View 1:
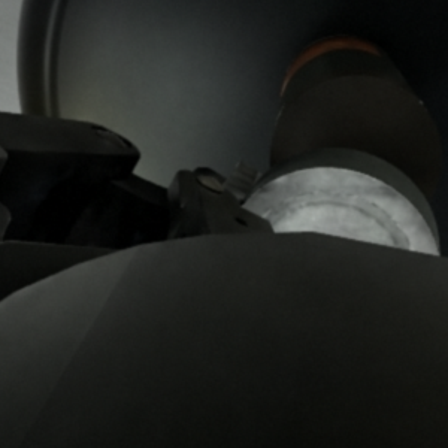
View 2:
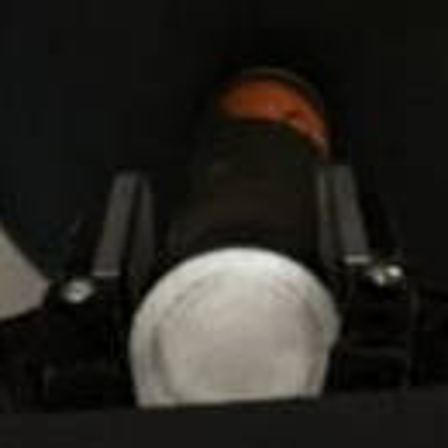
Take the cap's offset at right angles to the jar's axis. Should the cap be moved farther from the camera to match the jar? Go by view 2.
Yes

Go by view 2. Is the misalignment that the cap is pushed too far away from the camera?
No

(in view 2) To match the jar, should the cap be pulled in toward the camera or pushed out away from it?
Pushed out

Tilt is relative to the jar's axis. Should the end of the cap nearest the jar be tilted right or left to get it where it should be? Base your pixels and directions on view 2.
right

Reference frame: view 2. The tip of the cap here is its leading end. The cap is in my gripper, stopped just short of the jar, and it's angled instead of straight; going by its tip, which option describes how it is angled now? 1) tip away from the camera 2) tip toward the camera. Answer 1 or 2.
1

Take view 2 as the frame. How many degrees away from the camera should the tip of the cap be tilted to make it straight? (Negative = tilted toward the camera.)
-6°

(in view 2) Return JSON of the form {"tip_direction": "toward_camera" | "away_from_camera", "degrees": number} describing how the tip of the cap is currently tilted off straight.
{"tip_direction": "away_from_camera", "degrees": 6}
